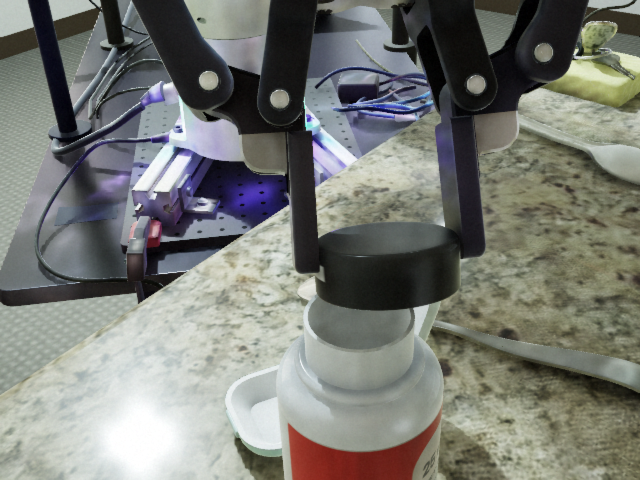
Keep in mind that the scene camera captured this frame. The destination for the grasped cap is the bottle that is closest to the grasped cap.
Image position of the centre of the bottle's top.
(358, 315)

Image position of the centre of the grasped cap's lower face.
(387, 287)

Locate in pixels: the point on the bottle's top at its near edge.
(357, 353)

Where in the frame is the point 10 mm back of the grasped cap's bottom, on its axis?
(385, 252)

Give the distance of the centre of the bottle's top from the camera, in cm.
21.2 cm

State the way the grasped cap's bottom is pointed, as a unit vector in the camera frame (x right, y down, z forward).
[0.08, 0.97, 0.24]

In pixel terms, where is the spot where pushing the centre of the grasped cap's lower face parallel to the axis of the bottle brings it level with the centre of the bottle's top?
(387, 313)

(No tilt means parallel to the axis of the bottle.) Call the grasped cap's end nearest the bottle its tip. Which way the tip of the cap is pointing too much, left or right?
It points too much to the right.

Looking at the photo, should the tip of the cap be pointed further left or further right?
It should be pointed further left.

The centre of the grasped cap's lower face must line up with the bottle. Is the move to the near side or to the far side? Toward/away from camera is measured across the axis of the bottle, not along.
near side

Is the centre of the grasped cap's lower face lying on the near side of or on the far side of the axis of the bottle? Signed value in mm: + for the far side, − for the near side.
1.0

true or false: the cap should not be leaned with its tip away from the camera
false
